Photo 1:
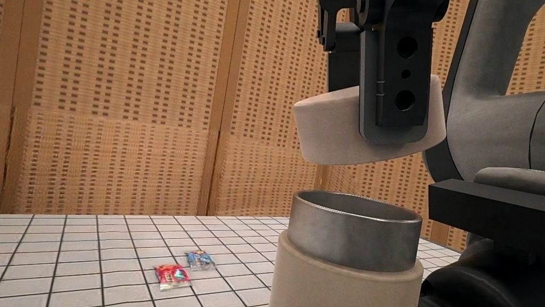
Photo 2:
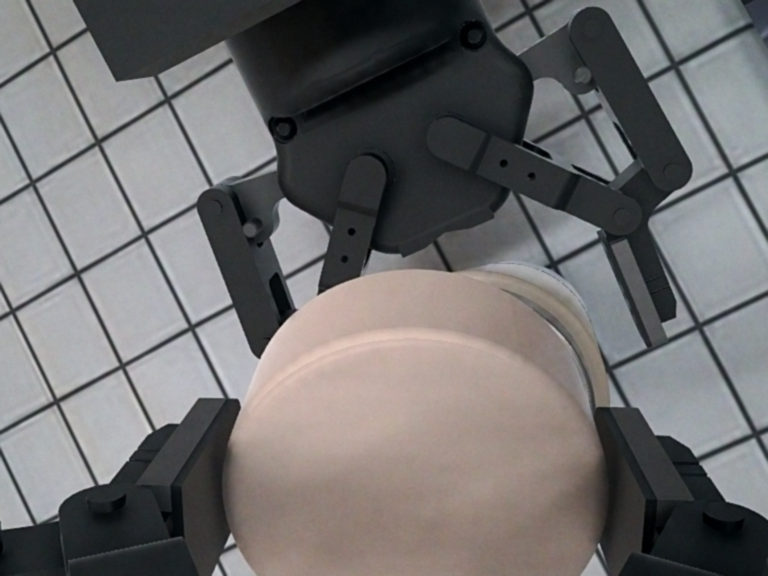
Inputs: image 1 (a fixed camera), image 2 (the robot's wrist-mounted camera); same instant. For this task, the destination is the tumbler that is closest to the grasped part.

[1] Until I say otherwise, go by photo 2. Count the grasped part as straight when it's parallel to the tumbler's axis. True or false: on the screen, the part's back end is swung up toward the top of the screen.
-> False
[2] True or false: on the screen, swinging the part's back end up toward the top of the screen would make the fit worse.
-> False
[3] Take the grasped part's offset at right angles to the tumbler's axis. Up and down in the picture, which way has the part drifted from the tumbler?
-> Up
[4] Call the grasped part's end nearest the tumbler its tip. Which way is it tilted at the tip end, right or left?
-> left
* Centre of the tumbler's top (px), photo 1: [355, 203]
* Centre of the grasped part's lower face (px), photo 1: [369, 144]
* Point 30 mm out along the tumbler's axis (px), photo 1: [365, 137]
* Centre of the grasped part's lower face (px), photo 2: [416, 422]
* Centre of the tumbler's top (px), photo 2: [464, 417]
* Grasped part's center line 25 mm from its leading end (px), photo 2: [413, 506]
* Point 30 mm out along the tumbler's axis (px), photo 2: [445, 449]
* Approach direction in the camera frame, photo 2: [0.21, -0.05, 0.98]
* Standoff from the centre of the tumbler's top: 27.4 mm
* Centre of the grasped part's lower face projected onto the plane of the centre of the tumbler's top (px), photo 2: [438, 397]
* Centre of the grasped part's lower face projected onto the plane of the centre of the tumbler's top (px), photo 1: [360, 201]
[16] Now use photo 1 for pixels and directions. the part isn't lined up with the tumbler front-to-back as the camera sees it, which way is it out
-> back, away from the camera
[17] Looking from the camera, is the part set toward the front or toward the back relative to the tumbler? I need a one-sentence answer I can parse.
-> It is set toward the back.
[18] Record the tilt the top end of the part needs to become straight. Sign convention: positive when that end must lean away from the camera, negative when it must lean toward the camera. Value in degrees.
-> 15°
